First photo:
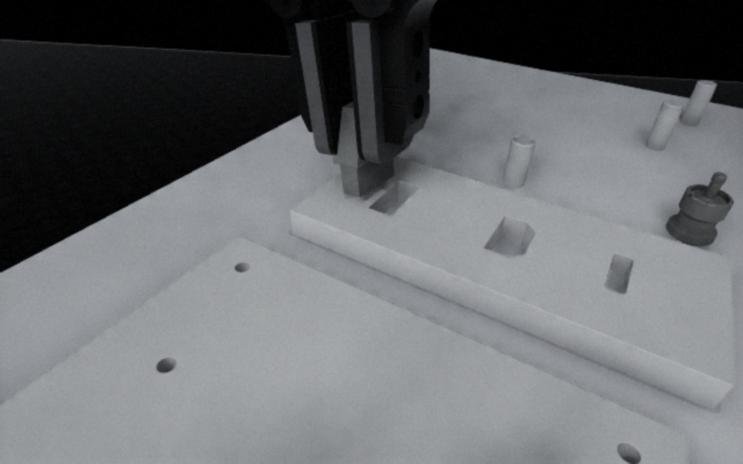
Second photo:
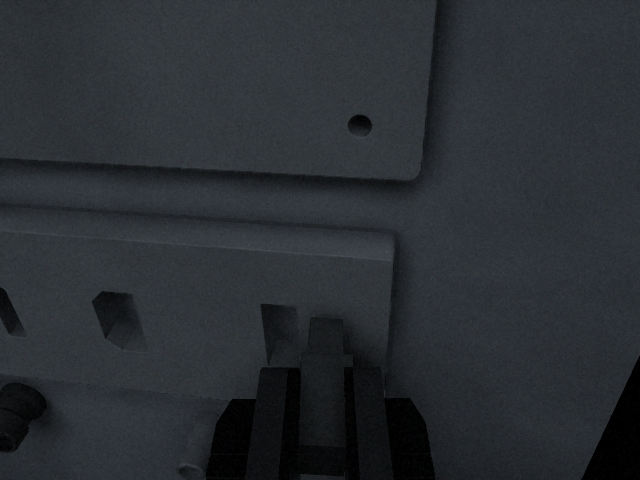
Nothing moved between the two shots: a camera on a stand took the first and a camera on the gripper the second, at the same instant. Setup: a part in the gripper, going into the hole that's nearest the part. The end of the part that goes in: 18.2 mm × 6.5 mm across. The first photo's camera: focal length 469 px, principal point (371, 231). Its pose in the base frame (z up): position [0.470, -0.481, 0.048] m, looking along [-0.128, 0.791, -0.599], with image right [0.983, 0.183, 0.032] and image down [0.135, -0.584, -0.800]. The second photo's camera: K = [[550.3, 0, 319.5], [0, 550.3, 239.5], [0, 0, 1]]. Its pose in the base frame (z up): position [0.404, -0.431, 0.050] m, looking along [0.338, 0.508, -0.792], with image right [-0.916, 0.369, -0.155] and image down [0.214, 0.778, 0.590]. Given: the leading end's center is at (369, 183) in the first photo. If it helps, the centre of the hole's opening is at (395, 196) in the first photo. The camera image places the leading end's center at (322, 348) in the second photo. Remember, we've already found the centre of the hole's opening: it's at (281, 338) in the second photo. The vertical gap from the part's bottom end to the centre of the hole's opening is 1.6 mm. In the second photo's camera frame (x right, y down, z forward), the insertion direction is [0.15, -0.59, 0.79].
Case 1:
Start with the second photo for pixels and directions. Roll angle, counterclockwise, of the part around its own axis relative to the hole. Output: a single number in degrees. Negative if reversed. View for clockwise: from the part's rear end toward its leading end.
-7

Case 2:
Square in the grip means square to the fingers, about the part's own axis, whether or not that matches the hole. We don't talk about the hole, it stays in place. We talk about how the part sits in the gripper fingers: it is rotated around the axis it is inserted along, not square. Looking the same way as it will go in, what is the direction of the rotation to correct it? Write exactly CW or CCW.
CCW

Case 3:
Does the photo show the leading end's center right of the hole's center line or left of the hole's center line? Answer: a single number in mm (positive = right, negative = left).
9

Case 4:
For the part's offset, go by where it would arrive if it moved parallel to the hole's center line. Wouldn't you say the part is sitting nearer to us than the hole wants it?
Yes

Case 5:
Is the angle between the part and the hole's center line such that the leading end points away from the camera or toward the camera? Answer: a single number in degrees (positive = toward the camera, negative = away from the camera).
0
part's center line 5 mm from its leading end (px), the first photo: (368, 169)
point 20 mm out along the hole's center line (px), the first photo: (399, 137)
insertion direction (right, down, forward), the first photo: [-0.03, 0.80, 0.60]
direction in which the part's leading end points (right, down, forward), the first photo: [0.07, 0.85, 0.52]
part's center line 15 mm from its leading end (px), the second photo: (322, 409)
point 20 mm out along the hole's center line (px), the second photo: (259, 417)
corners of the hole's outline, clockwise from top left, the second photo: (260, 303), (296, 307), (301, 370), (267, 367)
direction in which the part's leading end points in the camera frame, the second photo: [0.01, -0.62, 0.79]
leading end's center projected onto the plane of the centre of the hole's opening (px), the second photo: (323, 342)
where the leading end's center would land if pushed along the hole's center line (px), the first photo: (369, 188)
